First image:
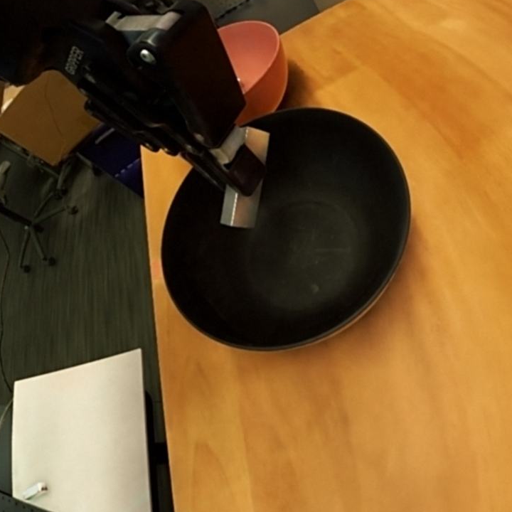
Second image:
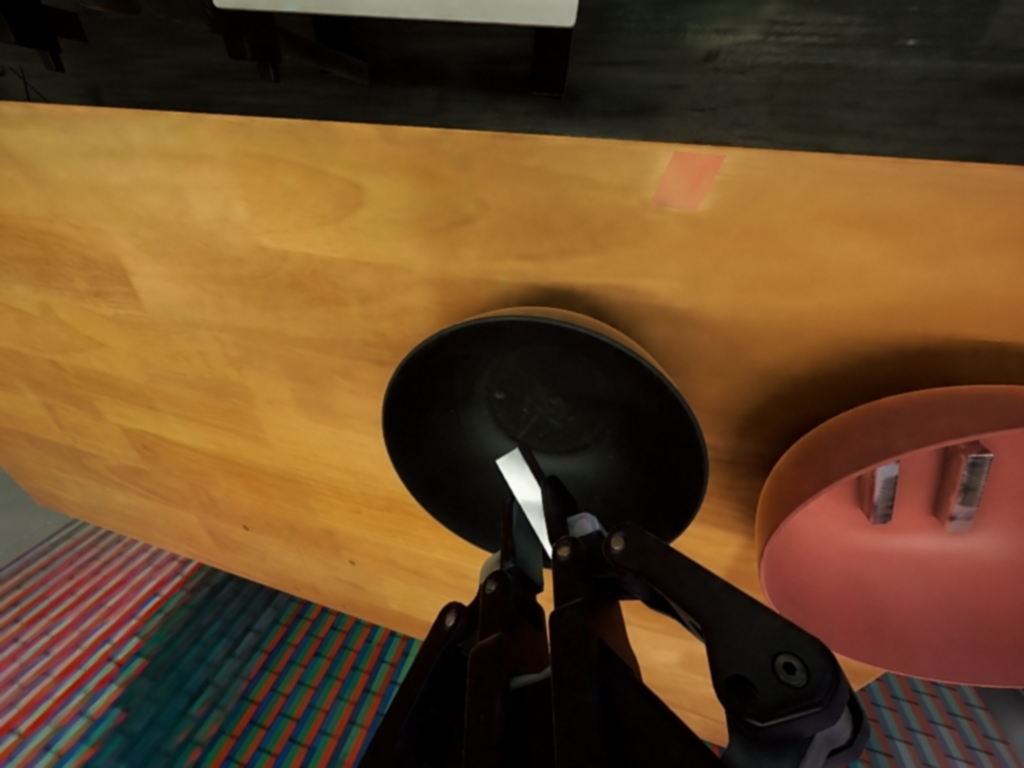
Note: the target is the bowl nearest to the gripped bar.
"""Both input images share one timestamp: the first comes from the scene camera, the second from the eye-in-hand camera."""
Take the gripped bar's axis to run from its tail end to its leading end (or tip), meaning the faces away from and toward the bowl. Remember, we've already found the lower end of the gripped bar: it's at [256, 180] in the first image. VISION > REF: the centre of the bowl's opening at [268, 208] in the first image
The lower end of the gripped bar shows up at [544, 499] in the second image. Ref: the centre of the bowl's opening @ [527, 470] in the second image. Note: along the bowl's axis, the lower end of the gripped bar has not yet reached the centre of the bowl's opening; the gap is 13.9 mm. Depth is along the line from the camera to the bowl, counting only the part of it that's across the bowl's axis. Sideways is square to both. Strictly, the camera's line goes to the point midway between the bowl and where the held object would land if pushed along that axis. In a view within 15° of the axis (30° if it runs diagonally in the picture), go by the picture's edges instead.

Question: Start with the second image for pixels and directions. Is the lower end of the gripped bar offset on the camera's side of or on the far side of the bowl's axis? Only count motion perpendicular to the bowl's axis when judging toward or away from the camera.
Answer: far side

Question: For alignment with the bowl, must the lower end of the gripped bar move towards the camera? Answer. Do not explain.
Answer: yes

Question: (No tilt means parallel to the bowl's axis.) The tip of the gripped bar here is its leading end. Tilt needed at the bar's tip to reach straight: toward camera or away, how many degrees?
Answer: Toward, 31°

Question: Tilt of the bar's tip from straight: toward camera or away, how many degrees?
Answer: Away, 31°

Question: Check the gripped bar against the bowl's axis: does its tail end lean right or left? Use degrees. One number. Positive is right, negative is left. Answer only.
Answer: -6
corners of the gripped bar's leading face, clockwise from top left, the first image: [257, 134], [269, 133], [254, 229], [242, 225]
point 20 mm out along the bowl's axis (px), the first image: [254, 190]
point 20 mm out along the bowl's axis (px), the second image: [518, 499]
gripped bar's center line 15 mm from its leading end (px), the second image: [539, 509]
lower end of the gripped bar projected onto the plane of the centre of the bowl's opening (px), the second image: [549, 478]
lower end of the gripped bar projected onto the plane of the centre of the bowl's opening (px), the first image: [266, 192]

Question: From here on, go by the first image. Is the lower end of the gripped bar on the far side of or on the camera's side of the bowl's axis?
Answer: far side

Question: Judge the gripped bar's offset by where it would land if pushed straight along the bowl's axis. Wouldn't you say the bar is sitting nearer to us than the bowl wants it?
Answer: No
